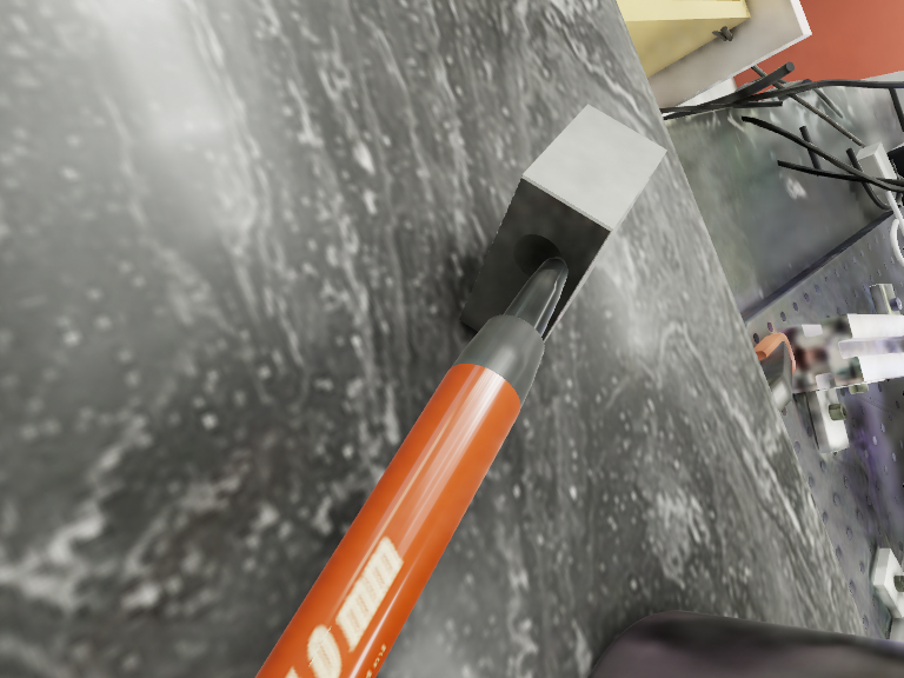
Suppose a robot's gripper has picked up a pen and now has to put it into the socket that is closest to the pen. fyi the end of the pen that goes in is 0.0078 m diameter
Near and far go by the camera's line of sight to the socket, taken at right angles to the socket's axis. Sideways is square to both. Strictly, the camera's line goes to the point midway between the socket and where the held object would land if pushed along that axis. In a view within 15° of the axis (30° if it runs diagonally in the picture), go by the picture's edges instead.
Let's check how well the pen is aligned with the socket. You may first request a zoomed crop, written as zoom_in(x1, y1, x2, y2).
zoom_in(430, 190, 600, 360)
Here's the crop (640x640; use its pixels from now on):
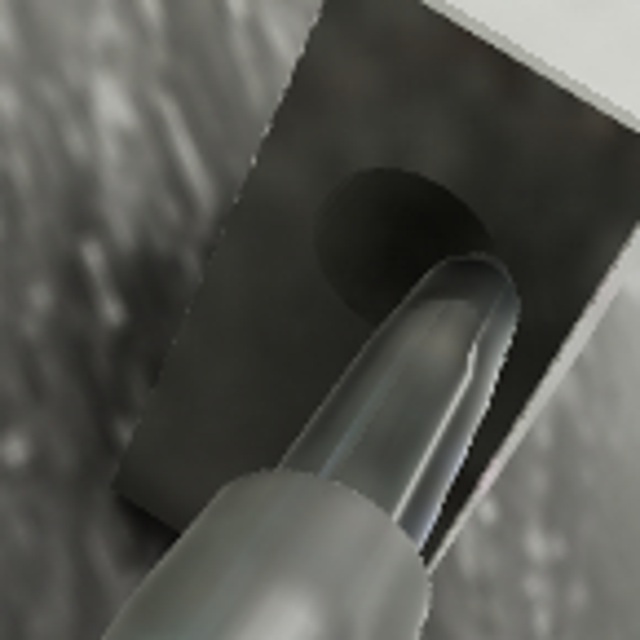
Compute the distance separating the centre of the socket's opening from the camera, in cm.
14.3 cm
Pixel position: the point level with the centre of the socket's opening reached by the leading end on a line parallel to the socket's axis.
[489, 268]
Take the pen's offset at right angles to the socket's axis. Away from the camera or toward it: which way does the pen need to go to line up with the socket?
away
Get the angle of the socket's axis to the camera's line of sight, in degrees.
42 degrees
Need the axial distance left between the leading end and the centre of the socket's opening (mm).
0.1 mm
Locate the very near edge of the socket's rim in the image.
[453, 193]
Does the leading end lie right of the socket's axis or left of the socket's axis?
right
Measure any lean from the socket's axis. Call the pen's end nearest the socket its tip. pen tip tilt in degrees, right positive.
-4
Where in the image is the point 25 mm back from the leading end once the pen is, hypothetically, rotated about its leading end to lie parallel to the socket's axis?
[273, 561]
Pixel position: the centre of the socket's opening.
[405, 257]
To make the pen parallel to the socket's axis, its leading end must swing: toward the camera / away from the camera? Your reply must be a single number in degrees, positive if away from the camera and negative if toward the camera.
1
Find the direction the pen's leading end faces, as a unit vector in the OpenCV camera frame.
[0.44, -0.66, 0.61]
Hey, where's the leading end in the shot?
[489, 268]
